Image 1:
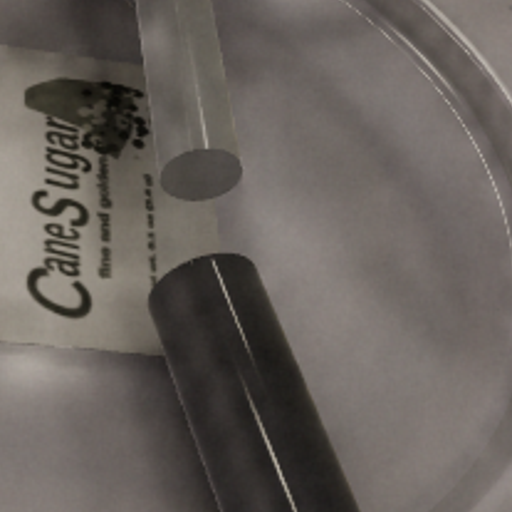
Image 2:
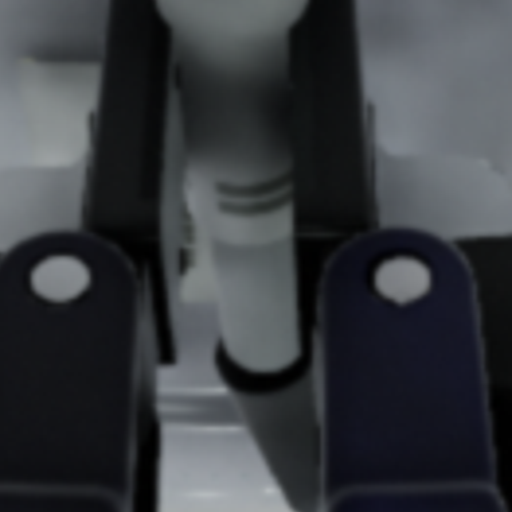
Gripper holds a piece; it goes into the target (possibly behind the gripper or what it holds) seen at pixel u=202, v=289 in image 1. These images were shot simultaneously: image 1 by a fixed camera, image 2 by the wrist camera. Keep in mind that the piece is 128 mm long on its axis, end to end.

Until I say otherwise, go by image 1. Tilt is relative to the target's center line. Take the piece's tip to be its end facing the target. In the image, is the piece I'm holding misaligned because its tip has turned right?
No
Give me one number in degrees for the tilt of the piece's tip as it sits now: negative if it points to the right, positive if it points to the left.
+11°
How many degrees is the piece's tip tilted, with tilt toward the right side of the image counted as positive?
-11°
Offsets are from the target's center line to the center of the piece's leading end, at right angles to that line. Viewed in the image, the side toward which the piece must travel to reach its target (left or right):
Left
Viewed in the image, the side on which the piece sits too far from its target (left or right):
Right
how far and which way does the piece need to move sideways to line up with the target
5 mm left
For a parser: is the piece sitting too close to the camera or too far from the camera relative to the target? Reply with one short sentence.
It is too close to the camera.
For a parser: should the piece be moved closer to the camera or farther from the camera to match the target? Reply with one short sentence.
It should be moved farther from the camera.
